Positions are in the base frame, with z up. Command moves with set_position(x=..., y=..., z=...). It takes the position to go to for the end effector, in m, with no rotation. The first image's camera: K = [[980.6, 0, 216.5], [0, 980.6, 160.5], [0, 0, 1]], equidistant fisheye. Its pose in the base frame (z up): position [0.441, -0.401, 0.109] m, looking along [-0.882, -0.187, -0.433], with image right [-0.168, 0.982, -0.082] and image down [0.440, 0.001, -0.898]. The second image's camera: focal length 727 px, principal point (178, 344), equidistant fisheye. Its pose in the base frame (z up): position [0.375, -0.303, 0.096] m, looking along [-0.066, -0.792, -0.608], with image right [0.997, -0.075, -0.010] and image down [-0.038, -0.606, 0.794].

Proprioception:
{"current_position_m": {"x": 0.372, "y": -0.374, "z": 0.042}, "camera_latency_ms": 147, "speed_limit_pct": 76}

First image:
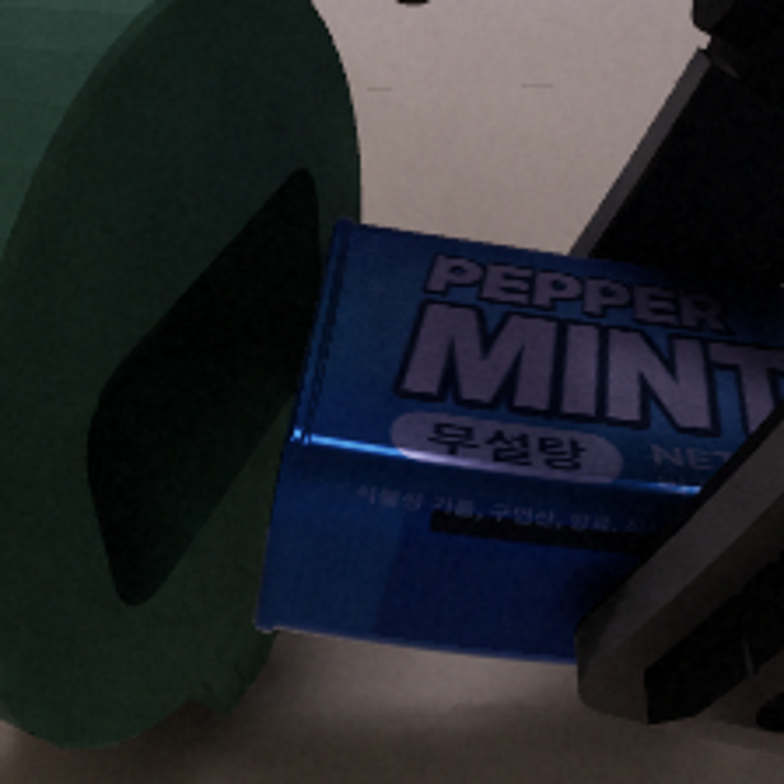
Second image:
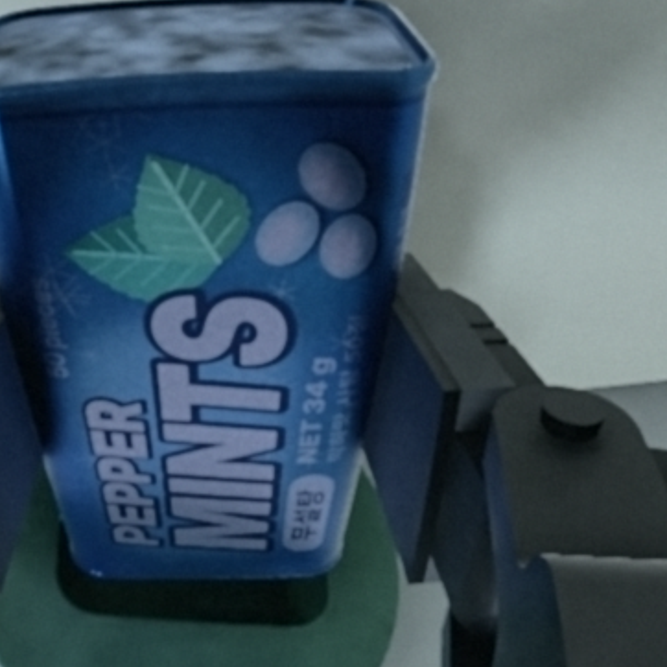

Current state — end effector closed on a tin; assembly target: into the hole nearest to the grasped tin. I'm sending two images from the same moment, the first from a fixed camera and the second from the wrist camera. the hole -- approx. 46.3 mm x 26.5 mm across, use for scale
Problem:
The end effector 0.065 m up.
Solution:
set_position(x=0.372, y=-0.374, z=0.107)
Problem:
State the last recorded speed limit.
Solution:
76%
